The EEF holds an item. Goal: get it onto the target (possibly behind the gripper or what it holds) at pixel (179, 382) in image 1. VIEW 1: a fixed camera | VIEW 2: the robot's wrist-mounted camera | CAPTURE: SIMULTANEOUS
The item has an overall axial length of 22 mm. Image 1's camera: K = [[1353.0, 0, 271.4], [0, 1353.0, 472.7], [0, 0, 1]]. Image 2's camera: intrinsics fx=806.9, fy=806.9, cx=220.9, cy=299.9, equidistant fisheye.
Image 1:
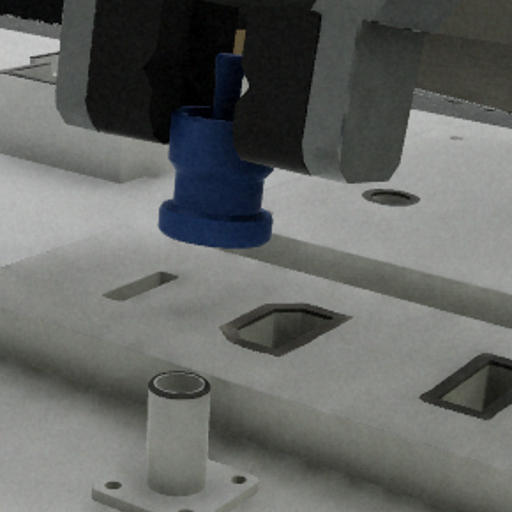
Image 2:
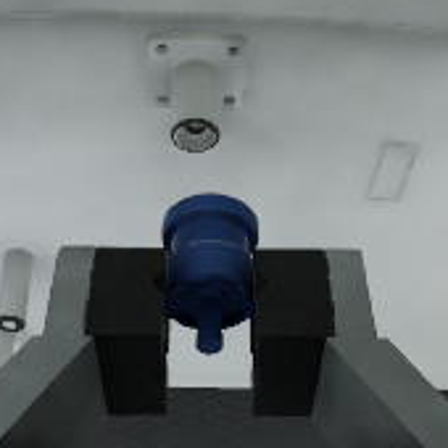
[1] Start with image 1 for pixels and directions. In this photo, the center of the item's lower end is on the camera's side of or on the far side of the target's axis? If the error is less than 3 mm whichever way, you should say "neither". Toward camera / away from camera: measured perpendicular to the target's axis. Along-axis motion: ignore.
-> neither

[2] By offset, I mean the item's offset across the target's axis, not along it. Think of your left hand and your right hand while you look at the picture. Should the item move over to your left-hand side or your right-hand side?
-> It should move over to the left-hand side.

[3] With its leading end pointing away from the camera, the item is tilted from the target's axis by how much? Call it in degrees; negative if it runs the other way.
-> -5
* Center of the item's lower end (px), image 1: [214, 235]
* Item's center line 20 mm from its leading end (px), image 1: [229, 73]
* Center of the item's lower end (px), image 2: [210, 224]
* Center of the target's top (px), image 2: [195, 137]
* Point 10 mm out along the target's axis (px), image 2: [194, 183]
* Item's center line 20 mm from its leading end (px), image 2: [209, 335]
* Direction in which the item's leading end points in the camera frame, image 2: [0.00, -0.81, 0.59]
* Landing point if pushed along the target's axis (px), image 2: [210, 125]
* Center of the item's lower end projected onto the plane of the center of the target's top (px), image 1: [208, 380]

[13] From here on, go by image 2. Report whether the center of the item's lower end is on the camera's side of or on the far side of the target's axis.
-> Camera's side

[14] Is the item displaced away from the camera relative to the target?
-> No
